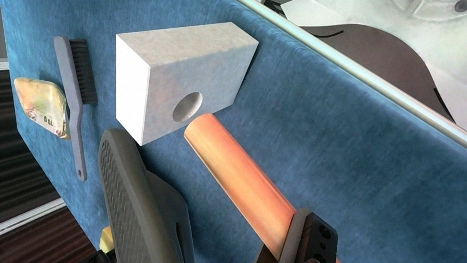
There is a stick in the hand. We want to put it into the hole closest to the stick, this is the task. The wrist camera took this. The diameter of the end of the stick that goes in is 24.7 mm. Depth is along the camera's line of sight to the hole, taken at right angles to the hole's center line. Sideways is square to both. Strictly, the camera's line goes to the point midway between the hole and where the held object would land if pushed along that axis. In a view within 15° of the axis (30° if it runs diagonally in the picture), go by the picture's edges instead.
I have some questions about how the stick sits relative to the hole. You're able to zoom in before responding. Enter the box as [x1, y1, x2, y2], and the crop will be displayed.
[120, 50, 310, 240]
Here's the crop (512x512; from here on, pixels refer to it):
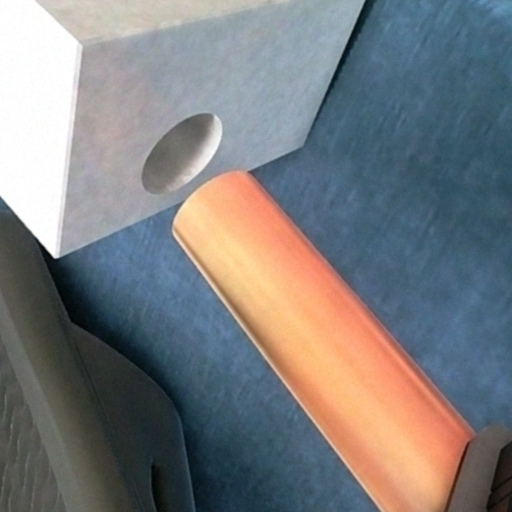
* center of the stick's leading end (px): (213, 205)
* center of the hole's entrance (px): (183, 154)
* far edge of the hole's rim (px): (200, 171)
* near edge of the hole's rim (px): (164, 135)
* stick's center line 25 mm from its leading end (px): (273, 279)
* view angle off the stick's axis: 63°
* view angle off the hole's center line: 61°
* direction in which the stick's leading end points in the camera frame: [-0.61, -0.70, 0.36]
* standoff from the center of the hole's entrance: 14.1 mm

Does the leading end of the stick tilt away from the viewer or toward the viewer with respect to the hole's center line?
away

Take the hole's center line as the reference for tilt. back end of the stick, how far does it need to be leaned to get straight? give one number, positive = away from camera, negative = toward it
+2°

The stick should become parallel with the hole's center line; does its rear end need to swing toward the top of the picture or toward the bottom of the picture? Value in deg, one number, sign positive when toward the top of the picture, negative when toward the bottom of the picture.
6

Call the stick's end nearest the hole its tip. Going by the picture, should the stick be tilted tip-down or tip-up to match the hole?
tip-down
